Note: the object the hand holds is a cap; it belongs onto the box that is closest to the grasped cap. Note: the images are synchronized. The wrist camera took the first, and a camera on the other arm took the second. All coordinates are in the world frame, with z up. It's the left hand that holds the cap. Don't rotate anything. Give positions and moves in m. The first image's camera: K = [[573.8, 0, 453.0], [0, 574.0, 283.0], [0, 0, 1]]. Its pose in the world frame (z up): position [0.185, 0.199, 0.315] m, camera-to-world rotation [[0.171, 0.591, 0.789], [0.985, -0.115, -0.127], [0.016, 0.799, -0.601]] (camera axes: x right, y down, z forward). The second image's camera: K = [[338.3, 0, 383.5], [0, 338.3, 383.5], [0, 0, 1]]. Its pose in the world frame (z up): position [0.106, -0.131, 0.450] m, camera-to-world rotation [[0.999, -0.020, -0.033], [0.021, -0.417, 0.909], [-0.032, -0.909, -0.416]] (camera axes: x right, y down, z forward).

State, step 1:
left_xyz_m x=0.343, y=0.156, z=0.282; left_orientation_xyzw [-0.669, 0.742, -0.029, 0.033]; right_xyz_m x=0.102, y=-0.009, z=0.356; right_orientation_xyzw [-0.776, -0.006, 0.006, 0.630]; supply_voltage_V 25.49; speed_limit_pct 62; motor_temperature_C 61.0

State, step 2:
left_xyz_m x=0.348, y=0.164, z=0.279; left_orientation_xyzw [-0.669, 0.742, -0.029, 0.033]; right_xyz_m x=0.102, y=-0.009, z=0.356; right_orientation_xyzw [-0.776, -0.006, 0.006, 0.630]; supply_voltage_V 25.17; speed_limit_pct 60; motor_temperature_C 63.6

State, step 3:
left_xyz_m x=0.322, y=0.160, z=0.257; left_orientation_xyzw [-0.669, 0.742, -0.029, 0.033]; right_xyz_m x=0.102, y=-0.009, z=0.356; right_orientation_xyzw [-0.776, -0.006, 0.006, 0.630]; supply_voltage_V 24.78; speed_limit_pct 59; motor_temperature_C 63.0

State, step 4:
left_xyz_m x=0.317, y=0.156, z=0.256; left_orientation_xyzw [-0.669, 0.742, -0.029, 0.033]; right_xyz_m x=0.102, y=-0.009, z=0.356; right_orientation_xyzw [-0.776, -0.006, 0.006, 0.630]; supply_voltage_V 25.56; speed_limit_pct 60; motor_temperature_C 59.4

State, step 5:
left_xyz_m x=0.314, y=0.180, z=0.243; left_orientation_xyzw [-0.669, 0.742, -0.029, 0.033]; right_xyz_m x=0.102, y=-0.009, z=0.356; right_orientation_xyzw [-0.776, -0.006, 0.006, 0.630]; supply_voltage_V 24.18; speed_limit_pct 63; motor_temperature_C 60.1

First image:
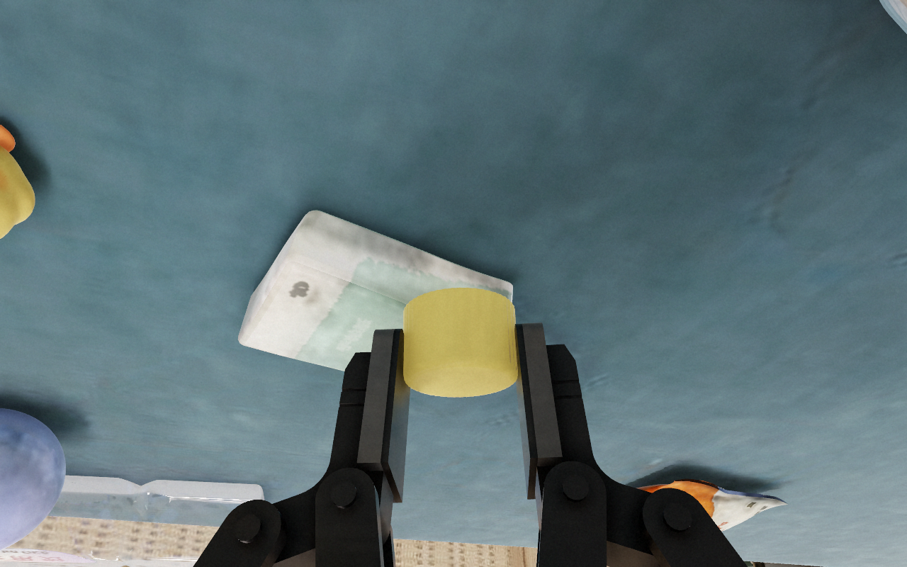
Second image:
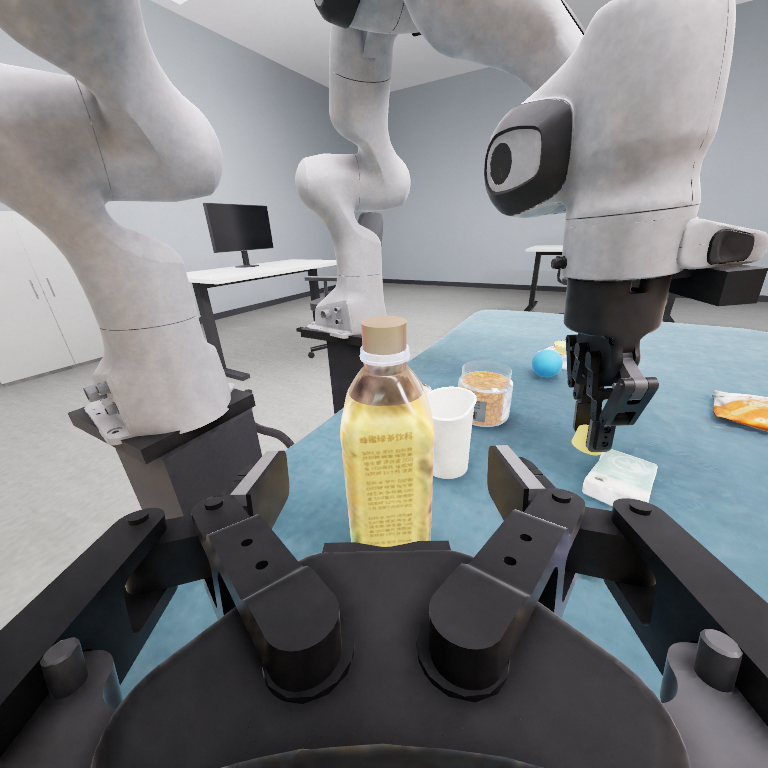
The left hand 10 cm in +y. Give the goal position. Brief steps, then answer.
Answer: Now at x=0.314, y=0.180, z=0.243
Move by x=0.000, y=0.100, z=0.000
x: 0.314 + 0.000 = 0.314
y: 0.180 + 0.100 = 0.280
z: 0.243 + 0.000 = 0.243
=> x=0.314, y=0.280, z=0.243

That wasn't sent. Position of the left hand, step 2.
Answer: x=0.348, y=0.164, z=0.279
